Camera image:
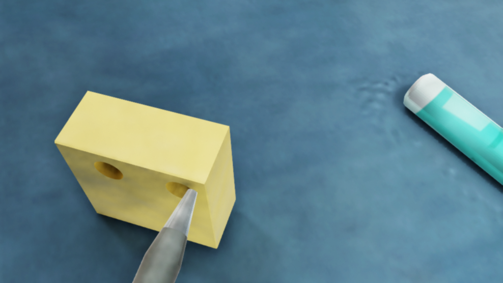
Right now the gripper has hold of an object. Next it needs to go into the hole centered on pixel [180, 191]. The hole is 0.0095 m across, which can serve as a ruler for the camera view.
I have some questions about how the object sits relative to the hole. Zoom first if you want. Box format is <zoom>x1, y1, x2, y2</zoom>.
<zoom>120, 113, 290, 283</zoom>
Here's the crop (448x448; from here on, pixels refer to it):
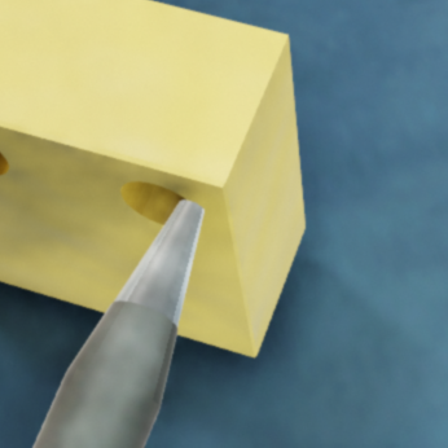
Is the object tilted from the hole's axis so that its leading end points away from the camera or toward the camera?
toward
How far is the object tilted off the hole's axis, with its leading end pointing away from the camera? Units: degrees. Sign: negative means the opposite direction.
-2
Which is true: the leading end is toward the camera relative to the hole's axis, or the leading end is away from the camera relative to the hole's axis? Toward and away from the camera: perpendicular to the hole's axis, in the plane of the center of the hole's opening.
toward
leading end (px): (191, 206)
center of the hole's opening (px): (160, 205)
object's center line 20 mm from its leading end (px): (116, 383)
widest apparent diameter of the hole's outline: 86 px
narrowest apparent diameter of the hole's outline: 35 px
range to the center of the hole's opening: 14.7 cm
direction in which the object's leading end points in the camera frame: [0.30, -0.80, 0.51]
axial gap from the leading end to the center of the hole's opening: 2.5 mm
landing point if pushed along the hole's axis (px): (200, 187)
